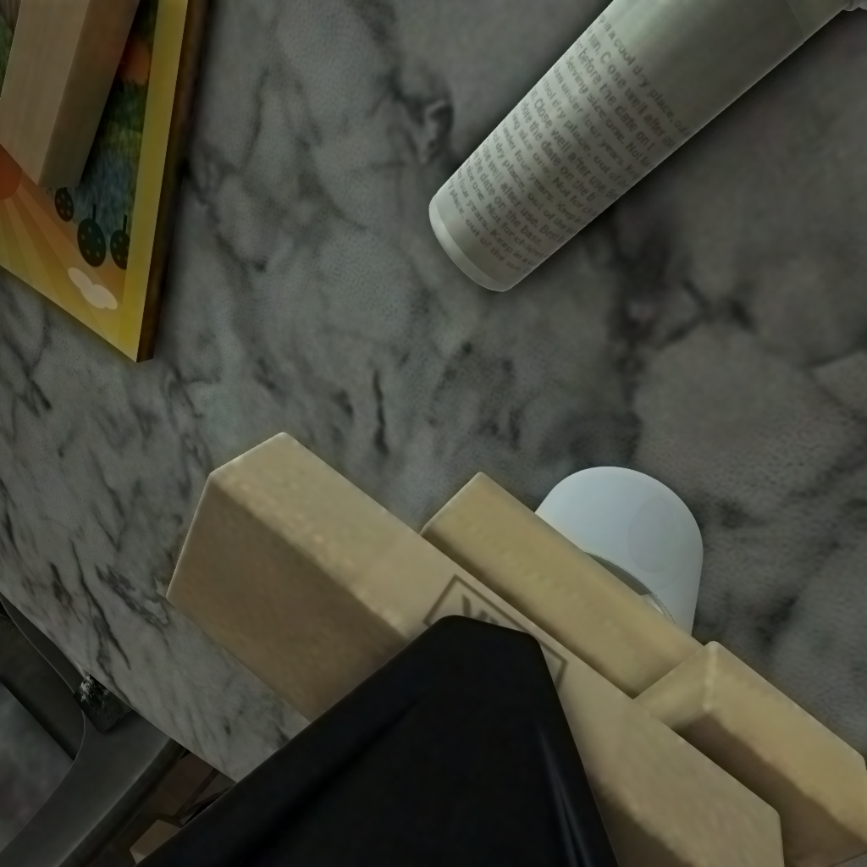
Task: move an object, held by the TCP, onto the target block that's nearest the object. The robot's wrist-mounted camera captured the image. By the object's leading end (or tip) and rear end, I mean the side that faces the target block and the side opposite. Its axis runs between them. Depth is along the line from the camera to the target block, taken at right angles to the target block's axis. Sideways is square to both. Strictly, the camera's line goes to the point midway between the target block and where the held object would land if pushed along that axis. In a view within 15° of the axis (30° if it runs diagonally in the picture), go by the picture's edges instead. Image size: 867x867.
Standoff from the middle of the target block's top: 21.3 mm
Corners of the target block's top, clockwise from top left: (426, 521), (637, 694), (583, 735), (391, 571)
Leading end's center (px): (468, 658)
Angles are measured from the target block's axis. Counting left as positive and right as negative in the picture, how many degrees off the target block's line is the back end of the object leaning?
-3°
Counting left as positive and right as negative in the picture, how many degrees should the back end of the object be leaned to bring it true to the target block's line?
3°
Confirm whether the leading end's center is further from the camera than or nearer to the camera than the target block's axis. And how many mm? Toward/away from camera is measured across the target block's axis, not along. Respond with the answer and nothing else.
11.9 mm nearer
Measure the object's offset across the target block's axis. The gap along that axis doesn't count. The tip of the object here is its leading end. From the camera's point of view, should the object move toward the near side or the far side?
Toward the far side.
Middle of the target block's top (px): (505, 628)
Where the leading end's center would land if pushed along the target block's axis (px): (521, 574)
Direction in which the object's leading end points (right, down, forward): [0.41, -0.35, 0.84]
